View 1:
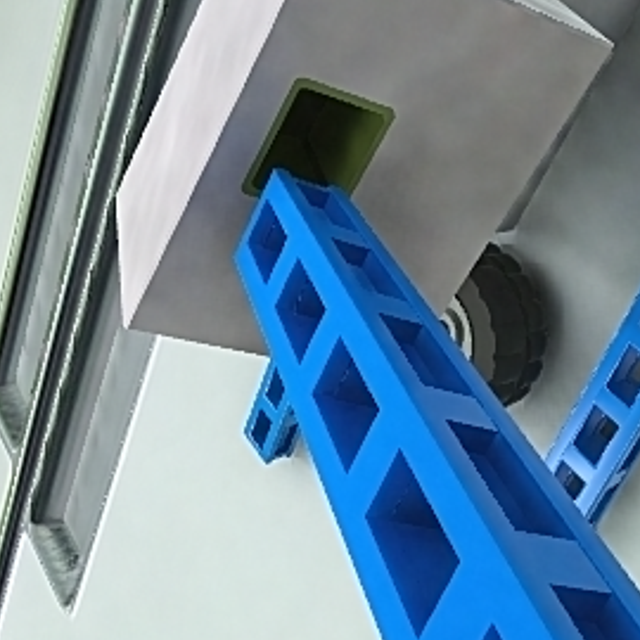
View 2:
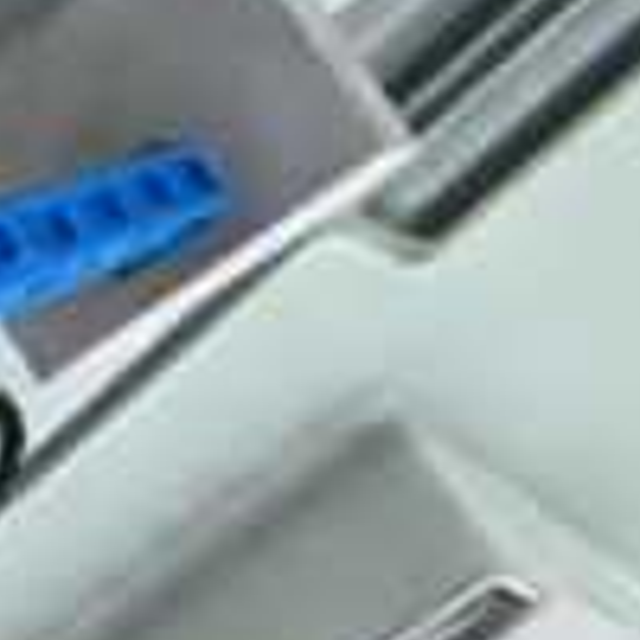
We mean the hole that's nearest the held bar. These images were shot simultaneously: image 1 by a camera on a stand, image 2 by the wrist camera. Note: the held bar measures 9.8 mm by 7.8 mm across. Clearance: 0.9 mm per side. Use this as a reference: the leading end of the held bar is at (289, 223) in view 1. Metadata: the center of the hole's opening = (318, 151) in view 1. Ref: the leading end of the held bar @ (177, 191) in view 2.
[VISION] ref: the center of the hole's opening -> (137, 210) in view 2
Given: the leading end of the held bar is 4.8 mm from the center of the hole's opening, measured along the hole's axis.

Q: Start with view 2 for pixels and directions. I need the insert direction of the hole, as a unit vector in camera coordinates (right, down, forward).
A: [0.40, -0.07, 0.92]
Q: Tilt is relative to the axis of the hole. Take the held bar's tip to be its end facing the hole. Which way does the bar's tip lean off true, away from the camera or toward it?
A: Toward
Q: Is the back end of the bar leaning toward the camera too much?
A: No
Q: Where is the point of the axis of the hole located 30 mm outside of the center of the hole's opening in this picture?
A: (53, 217)
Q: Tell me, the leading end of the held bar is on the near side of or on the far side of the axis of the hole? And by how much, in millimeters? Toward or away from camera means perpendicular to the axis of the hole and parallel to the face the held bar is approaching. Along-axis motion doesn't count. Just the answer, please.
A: near side, 5.8 mm
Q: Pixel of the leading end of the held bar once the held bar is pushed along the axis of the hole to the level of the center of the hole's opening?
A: (188, 190)
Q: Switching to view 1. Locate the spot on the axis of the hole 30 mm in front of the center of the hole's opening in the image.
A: (415, 371)
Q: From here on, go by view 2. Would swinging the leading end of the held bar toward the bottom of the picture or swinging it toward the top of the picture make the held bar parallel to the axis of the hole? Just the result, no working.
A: down
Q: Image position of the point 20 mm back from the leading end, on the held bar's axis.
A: (102, 219)
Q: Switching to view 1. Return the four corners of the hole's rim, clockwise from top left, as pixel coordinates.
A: (300, 85), (387, 116), (335, 211), (249, 186)
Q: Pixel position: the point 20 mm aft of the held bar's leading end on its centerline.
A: (352, 337)
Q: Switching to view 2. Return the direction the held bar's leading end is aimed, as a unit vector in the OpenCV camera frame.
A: [0.50, -0.19, 0.84]
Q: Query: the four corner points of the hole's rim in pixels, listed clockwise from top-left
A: (72, 204), (156, 144), (204, 216), (119, 275)
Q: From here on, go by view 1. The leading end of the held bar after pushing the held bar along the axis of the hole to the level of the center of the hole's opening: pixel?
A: (280, 196)
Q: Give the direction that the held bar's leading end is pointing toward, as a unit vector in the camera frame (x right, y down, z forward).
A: [-0.28, -0.32, 0.90]
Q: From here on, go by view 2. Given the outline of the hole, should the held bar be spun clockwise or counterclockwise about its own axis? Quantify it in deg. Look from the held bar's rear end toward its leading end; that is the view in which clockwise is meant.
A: counterclockwise, 1°
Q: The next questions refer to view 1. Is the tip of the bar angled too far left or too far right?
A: Too far left
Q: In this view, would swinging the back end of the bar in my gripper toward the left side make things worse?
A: No
